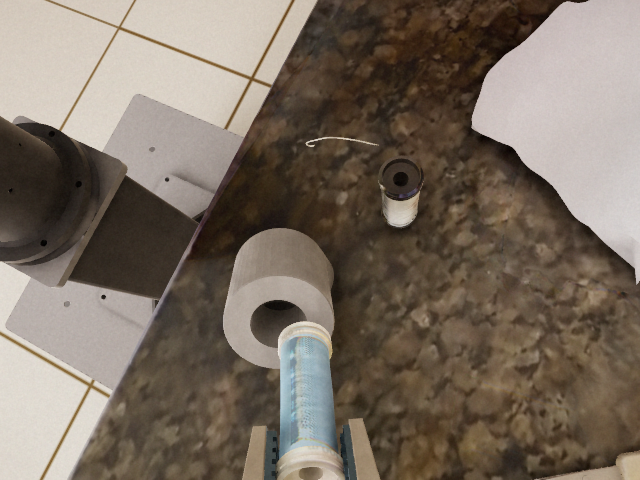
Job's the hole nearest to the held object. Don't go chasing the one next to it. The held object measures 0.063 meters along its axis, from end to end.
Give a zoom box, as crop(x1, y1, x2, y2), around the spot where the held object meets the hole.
crop(160, 180, 460, 480)
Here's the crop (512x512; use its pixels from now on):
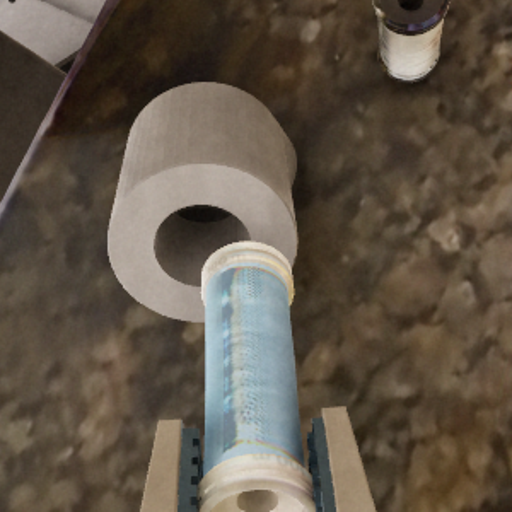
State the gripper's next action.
Swing the held object's rear end 6.3 deg to the near side, pivoting on its leading end. Move the held object 10 mm left. Then guide it straight in.
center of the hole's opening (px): (203, 246)
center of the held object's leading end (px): (247, 275)
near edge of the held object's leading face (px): (247, 239)
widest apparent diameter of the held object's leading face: 90 px
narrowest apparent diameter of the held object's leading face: 68 px
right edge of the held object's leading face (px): (292, 274)
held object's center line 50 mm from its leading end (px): (255, 466)
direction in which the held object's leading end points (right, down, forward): [-0.06, -0.50, 0.86]
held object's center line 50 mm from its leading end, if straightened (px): (255, 444)
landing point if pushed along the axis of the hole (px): (245, 245)
